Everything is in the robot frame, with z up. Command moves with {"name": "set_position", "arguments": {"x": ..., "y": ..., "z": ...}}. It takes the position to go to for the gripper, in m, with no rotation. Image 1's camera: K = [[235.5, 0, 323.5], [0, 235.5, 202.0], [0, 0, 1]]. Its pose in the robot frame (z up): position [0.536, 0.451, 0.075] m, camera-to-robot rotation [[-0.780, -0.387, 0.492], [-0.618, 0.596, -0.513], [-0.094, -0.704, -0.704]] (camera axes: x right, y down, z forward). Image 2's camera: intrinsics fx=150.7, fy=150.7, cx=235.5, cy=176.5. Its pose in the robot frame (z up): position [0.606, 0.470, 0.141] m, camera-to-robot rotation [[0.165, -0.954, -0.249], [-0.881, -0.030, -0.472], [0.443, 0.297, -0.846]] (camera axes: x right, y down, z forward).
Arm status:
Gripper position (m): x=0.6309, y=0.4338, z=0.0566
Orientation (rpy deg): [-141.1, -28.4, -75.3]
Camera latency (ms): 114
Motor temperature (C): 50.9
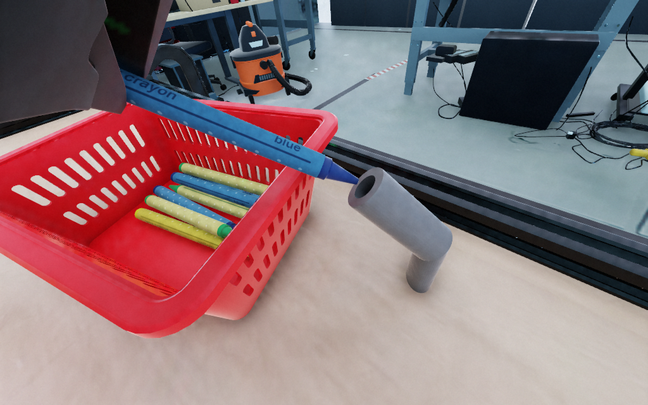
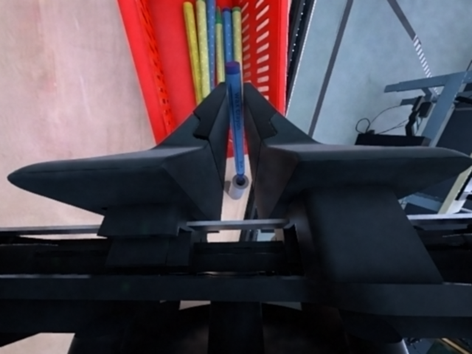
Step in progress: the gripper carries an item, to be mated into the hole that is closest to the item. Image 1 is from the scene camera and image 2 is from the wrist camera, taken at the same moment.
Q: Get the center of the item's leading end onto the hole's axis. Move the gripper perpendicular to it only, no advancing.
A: {"name": "set_position", "arguments": {"x": 0.6306, "y": 0.4339, "z": 0.0568}}

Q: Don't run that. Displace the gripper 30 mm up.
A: {"name": "set_position", "arguments": {"x": 0.6309, "y": 0.4338, "z": 0.0866}}
